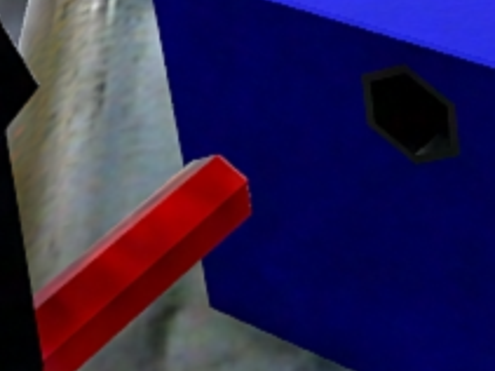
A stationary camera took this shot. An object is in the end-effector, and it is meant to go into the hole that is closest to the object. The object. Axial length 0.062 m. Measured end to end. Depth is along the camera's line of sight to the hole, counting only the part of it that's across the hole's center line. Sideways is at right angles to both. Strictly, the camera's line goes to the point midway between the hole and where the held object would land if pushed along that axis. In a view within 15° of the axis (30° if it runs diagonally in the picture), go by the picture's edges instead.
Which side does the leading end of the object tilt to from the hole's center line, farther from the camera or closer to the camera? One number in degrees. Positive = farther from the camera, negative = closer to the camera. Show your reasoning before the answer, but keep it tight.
Leading end at (225, 183)
20 mm back along its center line: (76, 313)
If it were straight, that would be at (74, 316)
The difference has a component of 3.3 px closer to the camera
At about 5.96 px/mm, that's 3.3 / 5.96 = 0.6 mm
Its rear end leans asin(0.6 / 20) = 2° that way, so its leading end points farther from the camera
Answer: 2

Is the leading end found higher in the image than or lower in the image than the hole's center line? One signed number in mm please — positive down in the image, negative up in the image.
-6.2

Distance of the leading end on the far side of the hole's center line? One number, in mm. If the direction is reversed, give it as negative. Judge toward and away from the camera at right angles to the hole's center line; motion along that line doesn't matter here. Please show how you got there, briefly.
Leading end at (225, 183), hole at (410, 114)
Gap along the axis ≈ 15.0 mm
Pushed straight in, it lands at (326, 95)
Its miss has a component of 48.1 px farther from the camera
Scale that way ≈ 7.07 px/mm
Offset = 48.1 / 7.07 = 6.8 mm
Answer: 6.8
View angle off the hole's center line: 50°
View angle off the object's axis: 54°
